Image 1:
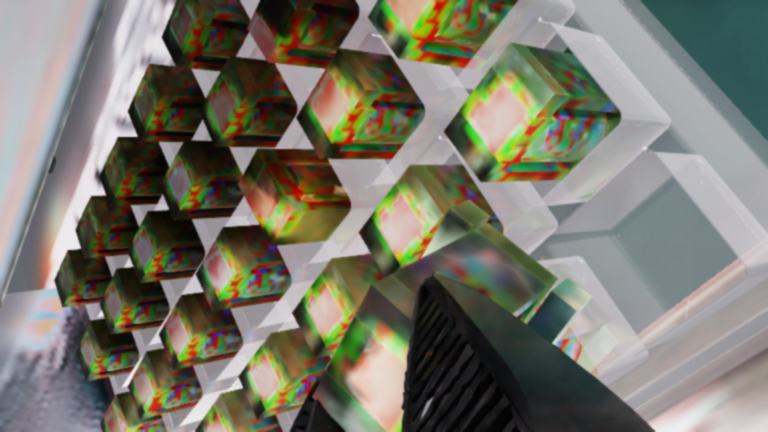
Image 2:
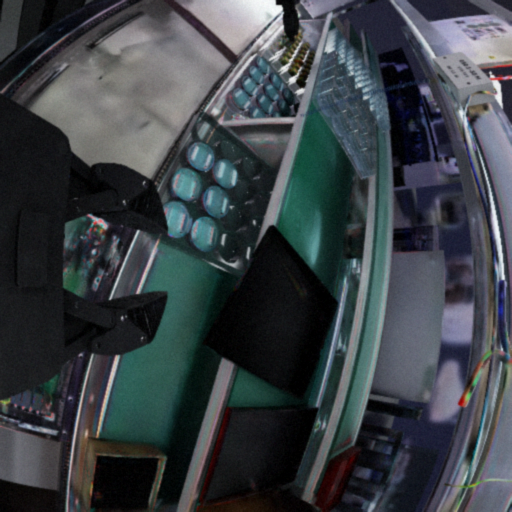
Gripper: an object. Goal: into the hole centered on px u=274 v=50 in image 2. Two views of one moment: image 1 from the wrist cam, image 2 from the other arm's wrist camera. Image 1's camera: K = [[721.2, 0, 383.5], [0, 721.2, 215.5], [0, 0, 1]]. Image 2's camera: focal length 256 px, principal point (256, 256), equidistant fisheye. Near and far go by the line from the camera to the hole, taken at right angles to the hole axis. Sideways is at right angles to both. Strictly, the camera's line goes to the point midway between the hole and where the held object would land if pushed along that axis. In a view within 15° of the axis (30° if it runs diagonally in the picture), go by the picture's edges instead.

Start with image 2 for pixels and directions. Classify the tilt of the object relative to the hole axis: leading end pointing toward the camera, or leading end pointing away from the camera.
Away

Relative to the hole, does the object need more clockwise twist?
Yes.

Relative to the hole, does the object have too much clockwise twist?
No.

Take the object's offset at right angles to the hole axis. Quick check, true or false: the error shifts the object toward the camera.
False

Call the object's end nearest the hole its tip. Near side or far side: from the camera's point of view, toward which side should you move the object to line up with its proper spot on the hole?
Near side

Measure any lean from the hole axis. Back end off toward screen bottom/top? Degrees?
Toward screen top, 14°

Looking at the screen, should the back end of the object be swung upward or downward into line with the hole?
downward

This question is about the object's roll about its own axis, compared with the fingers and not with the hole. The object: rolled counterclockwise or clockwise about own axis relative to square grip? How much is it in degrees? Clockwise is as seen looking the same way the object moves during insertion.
Counterclockwise, 14°

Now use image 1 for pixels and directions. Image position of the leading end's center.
(504, 289)

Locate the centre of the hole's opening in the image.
(635, 255)

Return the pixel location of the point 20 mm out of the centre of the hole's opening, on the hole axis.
(593, 262)

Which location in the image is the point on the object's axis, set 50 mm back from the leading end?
(383, 375)

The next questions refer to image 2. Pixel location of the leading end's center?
(284, 46)

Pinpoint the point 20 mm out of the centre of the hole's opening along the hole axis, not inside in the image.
(278, 48)

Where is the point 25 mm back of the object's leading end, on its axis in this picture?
(289, 41)

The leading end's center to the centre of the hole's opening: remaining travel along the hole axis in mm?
31.8 mm

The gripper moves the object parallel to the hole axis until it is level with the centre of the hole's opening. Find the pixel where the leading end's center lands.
(276, 50)

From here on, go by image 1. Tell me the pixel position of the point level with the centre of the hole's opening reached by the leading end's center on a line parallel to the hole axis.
(576, 275)
